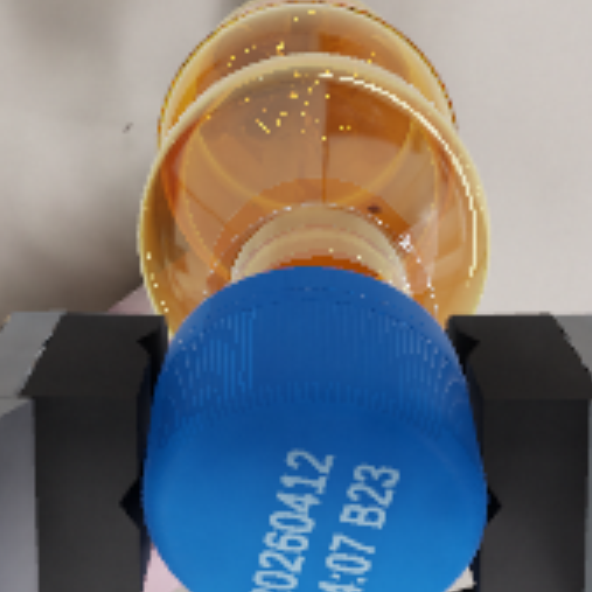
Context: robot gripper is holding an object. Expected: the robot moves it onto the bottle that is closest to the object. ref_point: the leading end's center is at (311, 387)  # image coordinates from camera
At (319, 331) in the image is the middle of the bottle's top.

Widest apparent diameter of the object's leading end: 299 px
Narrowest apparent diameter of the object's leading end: 236 px
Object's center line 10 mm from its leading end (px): (312, 480)
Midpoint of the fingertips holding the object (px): (305, 375)
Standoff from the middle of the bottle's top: 32.0 mm
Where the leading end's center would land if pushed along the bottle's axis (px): (304, 247)
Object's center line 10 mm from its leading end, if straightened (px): (314, 455)

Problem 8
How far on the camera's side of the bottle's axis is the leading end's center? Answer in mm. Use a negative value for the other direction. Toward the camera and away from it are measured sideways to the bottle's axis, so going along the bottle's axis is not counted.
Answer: 11.4

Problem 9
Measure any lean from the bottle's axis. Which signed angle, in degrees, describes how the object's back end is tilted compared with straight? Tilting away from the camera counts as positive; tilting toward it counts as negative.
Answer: +14°

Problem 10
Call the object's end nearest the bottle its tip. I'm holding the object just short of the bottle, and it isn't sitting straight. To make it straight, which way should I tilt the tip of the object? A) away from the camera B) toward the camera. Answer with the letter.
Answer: A

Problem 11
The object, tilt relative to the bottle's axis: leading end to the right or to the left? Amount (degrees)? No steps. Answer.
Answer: 1 deg right

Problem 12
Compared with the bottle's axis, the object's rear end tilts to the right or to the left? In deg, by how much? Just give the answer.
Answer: 1 deg left
